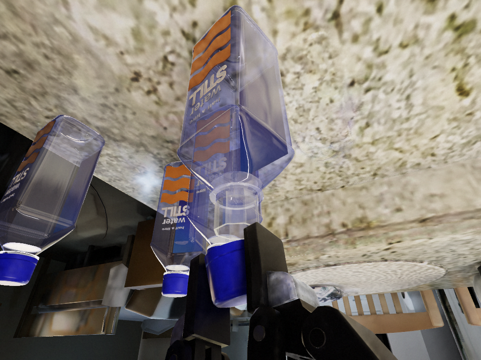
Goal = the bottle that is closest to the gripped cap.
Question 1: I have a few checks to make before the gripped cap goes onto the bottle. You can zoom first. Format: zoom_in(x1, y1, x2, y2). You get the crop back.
zoom_in(180, 180, 300, 300)
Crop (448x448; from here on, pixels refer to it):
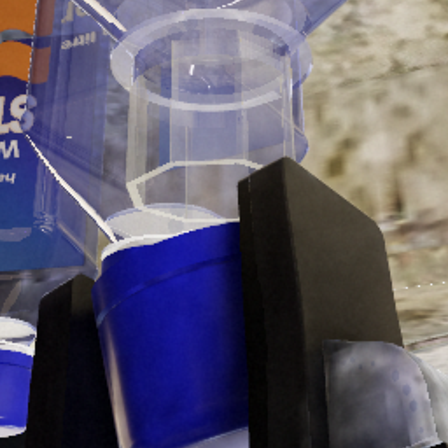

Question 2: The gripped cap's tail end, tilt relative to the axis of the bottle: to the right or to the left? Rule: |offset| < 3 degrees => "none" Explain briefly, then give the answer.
Leading end at (207, 269)
20 mm back along its center line: (244, 425)
If it were straight, that would be at (208, 430)
The difference has a component of 35.8 px to the right
At about 8.09 px/mm, that's 35.8 / 8.09 = 4.4 mm
Its tail end leans asin(4.4 / 20) = 13° that way, so its leading end points to the left
Final answer: Right

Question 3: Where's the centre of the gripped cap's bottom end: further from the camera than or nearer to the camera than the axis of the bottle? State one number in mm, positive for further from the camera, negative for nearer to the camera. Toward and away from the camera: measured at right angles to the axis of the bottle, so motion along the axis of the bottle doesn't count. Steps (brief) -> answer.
Leading end at (207, 269), bottle at (212, 193)
Gap along the axis ≈ 12.9 mm
Pushed straight on, it lands at (207, 180)
Its miss has a component of 13.3 px nearer to the camera
Scale that way ≈ 2.58 px/mm
Offset = 13.3 / 2.58 = 5.2 mm
Final answer: -5.2

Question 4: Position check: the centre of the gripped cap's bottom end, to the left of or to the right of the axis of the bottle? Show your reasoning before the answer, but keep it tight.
Leading end at (207, 269), bottle at (212, 193)
Gap along the axis ≈ 12.9 mm
Pushed straight on, it lands at (207, 180)
Its miss has a component of 5.5 px to the left
Scale that way ≈ 6.91 px/mm
Offset = 5.5 / 6.91 = 0.8 mm
Final answer: Left

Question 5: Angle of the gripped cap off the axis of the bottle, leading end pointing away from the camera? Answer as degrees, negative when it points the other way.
2

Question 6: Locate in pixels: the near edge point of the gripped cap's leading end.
(206, 226)

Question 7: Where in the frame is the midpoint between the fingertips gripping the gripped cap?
(209, 260)

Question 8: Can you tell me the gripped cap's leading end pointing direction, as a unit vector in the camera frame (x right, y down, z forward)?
[-0.24, -0.80, 0.55]
